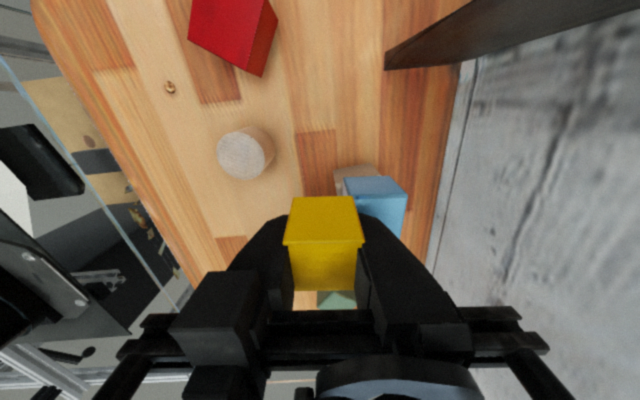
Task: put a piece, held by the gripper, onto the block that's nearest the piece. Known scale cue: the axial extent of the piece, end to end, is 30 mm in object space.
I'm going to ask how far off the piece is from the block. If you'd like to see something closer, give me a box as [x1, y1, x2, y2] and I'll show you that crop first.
[220, 20, 530, 330]
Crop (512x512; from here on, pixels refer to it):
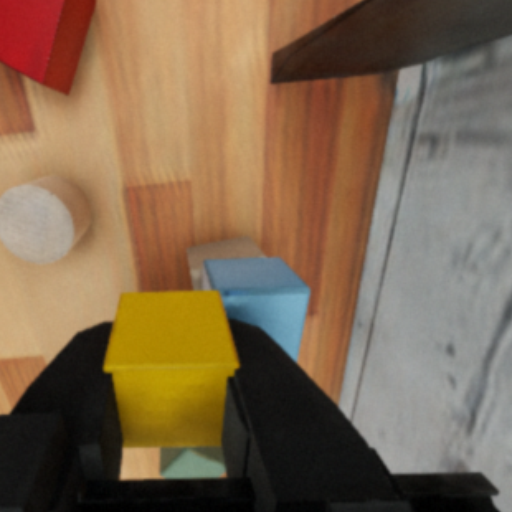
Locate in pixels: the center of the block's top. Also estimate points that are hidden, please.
x=253, y=371
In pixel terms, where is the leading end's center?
x=170, y=329
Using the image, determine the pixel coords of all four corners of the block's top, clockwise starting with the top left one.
x=212, y=292, x=313, y=289, x=285, y=432, x=207, y=434
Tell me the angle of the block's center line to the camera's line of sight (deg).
42°
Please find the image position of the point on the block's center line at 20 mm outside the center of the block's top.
x=271, y=418
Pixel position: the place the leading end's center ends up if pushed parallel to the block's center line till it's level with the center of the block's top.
x=170, y=323
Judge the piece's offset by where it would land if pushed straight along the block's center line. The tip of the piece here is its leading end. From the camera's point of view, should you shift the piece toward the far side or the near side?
The far side
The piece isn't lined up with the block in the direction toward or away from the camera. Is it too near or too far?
Too near
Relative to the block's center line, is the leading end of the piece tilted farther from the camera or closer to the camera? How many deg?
closer, 5°
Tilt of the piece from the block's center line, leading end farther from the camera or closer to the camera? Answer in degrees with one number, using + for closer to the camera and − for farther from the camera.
5
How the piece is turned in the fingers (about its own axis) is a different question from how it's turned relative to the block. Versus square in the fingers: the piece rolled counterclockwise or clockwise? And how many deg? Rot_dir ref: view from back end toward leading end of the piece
0°
